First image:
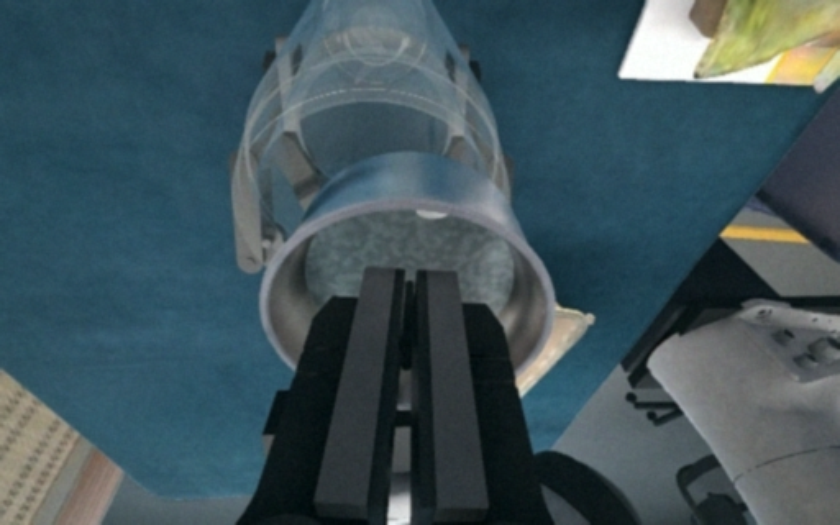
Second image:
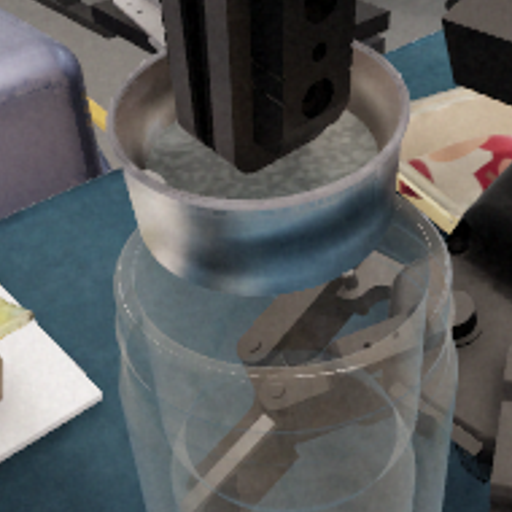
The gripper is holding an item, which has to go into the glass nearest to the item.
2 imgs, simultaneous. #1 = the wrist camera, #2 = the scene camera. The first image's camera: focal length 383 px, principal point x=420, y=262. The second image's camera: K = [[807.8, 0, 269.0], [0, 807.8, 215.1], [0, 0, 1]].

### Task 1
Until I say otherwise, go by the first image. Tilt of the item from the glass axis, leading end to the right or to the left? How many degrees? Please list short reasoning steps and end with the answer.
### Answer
Leading end at x=410, y=255
30 mm back along its center line: x=406, y=368
If it were straight, that would be at x=422, y=378
The difference has a component of 16.5 px to the left
At about 6.22 px/mm, that's 16.5 / 6.22 = 2.7 mm
Its back end leans asin(2.7 / 30) = 5° that way, so its leading end points to the right
Answer: 5° right

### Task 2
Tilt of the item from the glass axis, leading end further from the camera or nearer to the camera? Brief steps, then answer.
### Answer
If it were straight, the item would be seen about 42° from end-on
It's seen about 37° from end-on
Its back end leans 42 - 37 = 5° nearer to the camera, so its leading end points further from the camera
Answer: Further

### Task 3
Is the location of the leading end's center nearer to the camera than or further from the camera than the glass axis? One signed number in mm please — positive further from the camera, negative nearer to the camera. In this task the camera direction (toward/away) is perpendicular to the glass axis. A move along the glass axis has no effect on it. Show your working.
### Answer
The first image: leading end at x=410, y=255, glass at x=376, y=223
The second image: leading end at x=265, y=199, glass at x=281, y=256
Let g be the gap along the axis, d the offset away from the first image's camera, and s the offset to the right in the first image
s ≈ 7.2 mm
In the first image it looks 7.1 mm out along the axis: 0.6 g + 0.79 d - 0.05 s = 7.1
In the second image it looks -2.3 mm across the axis (right is positive): 0.74 d - 0.68 s = -2.3
Solving: g = 7.8 mm, d = 3.5 mm
Answer: 3.5

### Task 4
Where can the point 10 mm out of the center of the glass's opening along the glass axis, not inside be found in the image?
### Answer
x=377, y=252

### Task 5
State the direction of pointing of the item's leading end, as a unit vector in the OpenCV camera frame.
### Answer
[0.00, -0.61, 0.79]

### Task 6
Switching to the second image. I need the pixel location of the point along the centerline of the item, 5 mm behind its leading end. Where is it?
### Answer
x=263, y=178

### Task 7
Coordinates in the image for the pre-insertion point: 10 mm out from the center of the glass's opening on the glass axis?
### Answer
x=278, y=212

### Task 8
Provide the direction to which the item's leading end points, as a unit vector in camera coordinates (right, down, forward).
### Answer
[0.06, 0.72, 0.69]

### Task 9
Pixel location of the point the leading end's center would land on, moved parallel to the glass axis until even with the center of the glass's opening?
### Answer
x=267, y=232

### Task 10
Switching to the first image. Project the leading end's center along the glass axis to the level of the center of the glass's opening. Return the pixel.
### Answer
x=408, y=233
